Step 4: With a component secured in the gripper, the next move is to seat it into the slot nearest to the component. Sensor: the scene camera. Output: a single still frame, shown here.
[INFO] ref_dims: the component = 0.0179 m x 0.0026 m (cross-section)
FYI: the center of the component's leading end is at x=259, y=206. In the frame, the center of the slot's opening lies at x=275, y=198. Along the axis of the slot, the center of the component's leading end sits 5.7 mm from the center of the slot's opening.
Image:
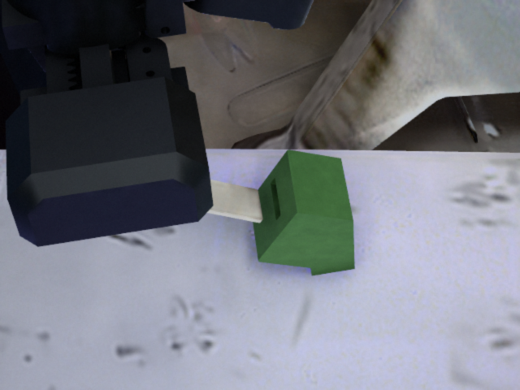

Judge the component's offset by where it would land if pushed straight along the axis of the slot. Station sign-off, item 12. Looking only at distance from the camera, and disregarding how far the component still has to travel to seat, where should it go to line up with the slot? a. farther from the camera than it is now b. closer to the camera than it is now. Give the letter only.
b
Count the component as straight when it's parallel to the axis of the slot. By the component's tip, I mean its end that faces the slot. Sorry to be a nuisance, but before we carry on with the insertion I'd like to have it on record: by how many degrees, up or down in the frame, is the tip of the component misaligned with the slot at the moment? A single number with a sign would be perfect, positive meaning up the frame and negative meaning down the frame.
-3.0°
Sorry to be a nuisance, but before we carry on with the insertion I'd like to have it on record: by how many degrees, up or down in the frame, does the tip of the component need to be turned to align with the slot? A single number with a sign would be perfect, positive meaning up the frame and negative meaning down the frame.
+3.0°
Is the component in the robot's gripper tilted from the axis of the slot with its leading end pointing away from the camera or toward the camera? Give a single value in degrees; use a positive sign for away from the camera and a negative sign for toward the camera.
+1.1
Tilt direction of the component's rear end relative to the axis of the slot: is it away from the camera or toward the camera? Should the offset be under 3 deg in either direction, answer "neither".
neither
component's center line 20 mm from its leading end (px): x=219, y=198
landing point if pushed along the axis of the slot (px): x=271, y=207
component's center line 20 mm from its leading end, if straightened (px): x=218, y=200
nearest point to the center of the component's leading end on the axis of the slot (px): x=263, y=197
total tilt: 3.2 deg
